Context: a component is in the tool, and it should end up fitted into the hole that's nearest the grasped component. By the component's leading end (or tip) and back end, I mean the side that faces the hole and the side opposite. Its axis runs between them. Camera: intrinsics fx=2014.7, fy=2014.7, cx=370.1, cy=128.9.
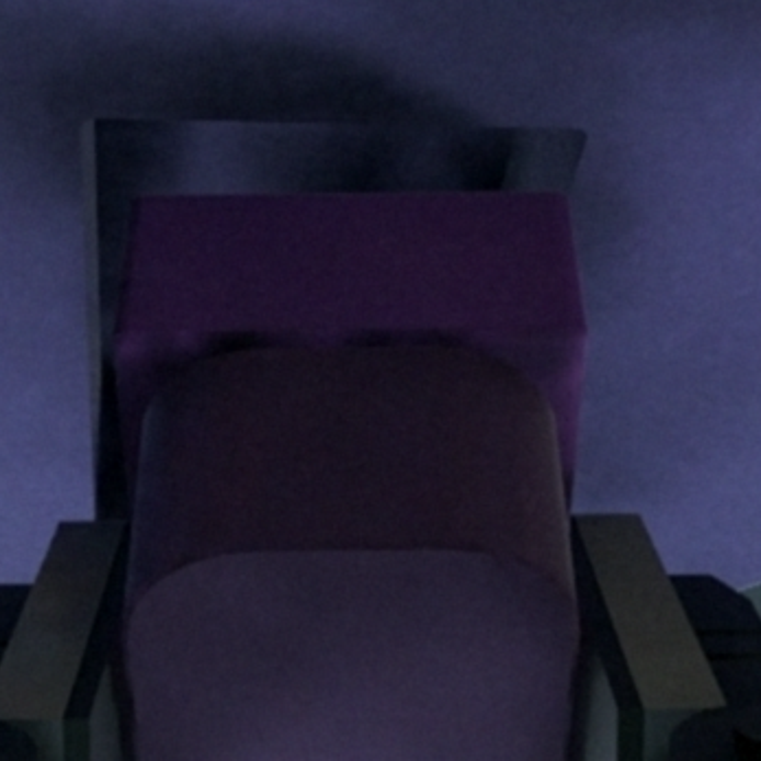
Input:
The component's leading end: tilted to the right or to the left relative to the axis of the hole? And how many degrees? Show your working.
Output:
Leading end at [349, 486]
20 mm back along its center line: [350, 691]
If it were straight, that would be at [359, 728]
The difference has a component of 7.3 px to the left
At about 13.45 px/mm, that's 7.3 / 13.45 = 0.5 mm
Its back end leans asin(0.5 / 20) = 1° that way, so its leading end points to the right
Answer: 1° right
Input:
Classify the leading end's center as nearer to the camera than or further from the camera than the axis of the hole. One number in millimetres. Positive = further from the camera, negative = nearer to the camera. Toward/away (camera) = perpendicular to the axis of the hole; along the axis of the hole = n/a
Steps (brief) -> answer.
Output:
Leading end at [349, 486], hole at [303, 358]
Gap along the axis ≈ 11.9 mm
Pushed straight in, it lands at [344, 358]
Its miss has a component of 1.6 px further from the camera
Scale that way ≈ 5.84 px/mm
Offset = 1.6 / 5.84 = 0.3 mm
Answer: 0.3
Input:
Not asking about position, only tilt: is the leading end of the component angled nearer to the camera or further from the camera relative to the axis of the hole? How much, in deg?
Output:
17° further
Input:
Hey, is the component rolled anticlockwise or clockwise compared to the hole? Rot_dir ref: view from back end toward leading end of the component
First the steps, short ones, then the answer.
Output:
Across its leading end, its midline runs from [154, 487] to [543, 485]
Matched to the hole, that would run from [153, 476] to [542, 496]
So it's rolled about 5° anticlockwise
Answer: Anticlockwise
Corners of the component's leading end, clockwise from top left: [128, 188], [570, 186], [523, 721], [174, 724]
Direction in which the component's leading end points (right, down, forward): [-0.01, -0.61, 0.79]
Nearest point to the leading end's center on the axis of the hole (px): [307, 486]
